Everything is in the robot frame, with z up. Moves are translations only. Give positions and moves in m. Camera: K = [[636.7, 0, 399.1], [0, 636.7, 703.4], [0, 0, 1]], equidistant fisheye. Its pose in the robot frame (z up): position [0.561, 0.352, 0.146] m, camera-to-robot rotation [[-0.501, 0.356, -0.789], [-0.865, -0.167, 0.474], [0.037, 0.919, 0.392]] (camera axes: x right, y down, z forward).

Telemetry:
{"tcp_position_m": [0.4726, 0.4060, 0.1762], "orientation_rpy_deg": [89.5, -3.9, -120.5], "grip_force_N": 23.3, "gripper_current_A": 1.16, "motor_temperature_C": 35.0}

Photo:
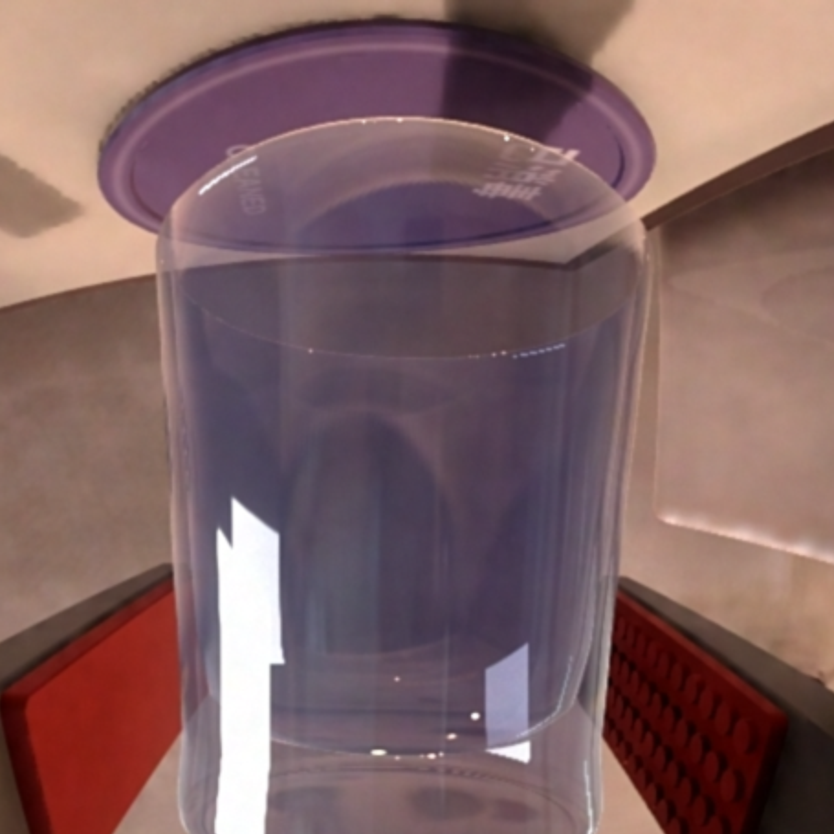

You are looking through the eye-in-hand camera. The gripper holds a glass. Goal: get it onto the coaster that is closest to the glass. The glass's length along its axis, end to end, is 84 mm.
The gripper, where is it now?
[0.4726, 0.4060, 0.1762]
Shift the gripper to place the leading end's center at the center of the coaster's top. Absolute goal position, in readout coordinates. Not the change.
[0.4710, 0.4111, 0.1567]
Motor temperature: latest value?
35.0 C
